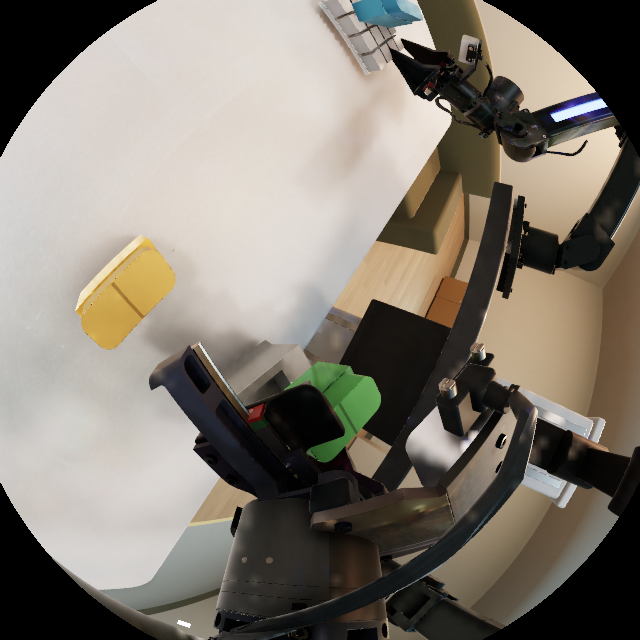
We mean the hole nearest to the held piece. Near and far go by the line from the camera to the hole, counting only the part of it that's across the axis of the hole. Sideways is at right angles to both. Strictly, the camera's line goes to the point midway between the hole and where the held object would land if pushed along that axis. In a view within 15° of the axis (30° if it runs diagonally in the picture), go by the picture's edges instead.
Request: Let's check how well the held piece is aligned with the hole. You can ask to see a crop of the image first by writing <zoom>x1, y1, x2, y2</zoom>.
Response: <zoom>190, 280, 400, 490</zoom>
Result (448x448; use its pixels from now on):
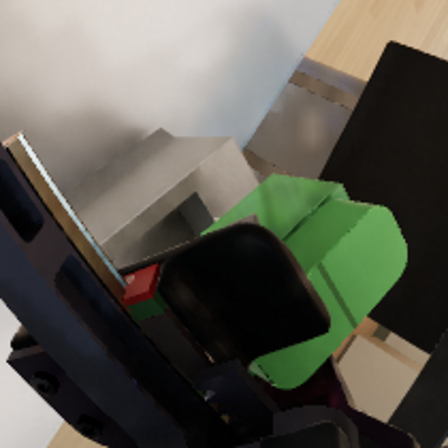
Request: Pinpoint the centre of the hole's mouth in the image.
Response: [159, 270]
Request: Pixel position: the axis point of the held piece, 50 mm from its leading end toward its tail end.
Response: [322, 291]
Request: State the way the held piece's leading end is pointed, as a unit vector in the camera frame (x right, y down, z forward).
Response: [-0.58, 0.05, 0.81]
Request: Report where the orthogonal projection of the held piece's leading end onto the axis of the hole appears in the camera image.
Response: [192, 285]
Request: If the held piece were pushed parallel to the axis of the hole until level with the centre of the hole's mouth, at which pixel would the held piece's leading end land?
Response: [197, 244]
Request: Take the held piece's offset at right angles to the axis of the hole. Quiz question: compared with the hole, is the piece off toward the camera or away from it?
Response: Away from it
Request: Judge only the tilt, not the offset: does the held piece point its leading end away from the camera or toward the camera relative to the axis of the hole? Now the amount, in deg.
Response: Away, 3°
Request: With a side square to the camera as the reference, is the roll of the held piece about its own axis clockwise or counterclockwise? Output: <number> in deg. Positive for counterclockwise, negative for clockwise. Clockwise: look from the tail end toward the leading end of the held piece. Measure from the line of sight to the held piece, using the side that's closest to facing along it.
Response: -29
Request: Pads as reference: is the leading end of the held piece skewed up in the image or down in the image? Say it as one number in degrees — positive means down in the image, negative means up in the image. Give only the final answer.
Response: -1
